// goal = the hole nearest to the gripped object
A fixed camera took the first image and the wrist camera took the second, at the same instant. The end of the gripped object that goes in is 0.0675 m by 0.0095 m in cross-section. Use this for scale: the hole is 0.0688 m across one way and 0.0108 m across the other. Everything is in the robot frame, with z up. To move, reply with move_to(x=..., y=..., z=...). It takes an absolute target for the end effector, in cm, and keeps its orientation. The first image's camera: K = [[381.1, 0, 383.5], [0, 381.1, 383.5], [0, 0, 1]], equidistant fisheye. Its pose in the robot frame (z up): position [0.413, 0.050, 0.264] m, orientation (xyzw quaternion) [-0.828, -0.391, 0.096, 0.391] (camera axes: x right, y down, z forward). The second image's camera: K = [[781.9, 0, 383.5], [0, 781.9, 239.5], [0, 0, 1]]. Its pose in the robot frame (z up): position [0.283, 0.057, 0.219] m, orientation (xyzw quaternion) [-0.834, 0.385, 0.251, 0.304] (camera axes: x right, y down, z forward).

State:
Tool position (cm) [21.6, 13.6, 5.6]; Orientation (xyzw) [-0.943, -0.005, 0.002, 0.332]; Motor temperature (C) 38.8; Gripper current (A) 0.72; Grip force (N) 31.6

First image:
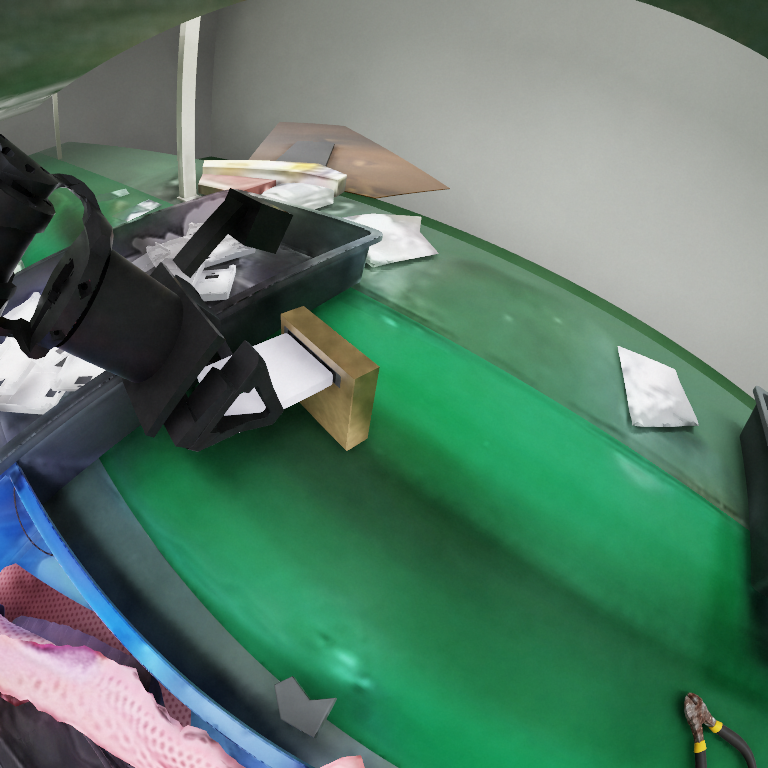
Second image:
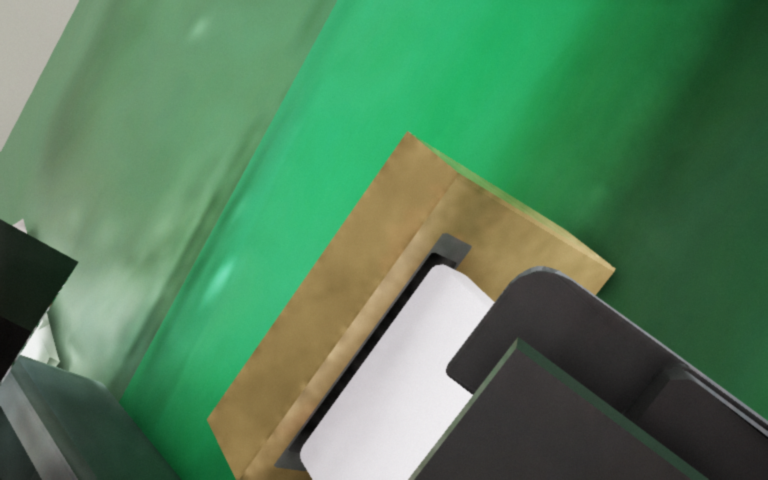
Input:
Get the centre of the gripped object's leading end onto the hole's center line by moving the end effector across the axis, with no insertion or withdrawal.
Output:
move_to(x=21.6, y=13.6, z=5.8)
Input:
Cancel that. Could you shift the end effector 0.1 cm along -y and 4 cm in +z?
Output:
move_to(x=21.6, y=13.5, z=9.6)
